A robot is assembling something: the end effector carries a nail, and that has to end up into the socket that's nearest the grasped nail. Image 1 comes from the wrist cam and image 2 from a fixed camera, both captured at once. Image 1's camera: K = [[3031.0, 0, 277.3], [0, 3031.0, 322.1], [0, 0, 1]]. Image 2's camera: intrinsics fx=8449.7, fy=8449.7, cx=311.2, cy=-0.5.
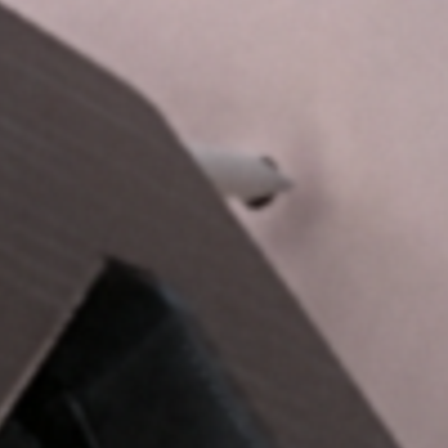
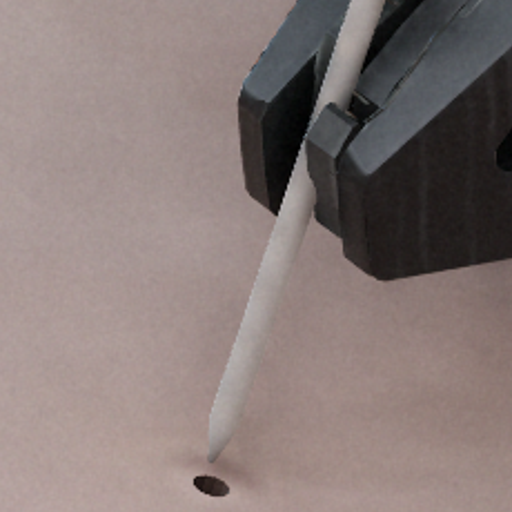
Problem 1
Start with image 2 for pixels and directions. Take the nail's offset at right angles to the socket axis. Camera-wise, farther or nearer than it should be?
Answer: Farther
